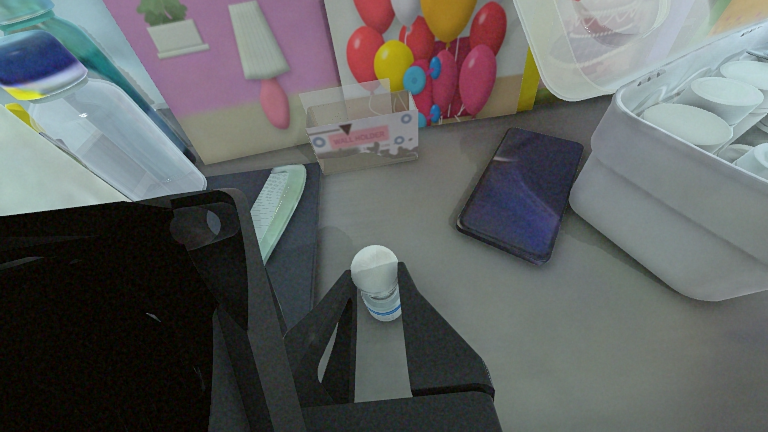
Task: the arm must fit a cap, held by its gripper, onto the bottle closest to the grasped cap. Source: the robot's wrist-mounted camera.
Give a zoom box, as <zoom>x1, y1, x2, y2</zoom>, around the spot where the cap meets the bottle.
<zoom>320, 230, 420, 330</zoom>
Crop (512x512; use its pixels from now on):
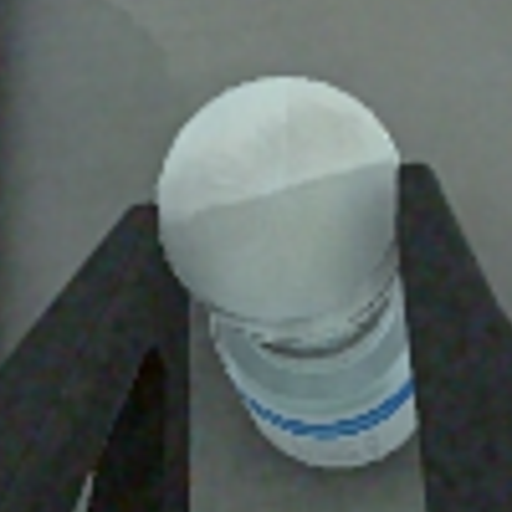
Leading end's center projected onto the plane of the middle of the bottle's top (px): [311, 272]

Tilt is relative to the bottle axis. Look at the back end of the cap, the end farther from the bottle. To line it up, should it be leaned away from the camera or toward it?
Away
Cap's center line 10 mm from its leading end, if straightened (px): [282, 184]
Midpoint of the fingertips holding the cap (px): [289, 223]
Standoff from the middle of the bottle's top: 16.5 mm

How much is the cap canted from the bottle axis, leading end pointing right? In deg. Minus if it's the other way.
4
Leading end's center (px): [294, 220]
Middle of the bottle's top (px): [310, 274]
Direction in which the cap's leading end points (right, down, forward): [0.12, 0.44, 0.89]
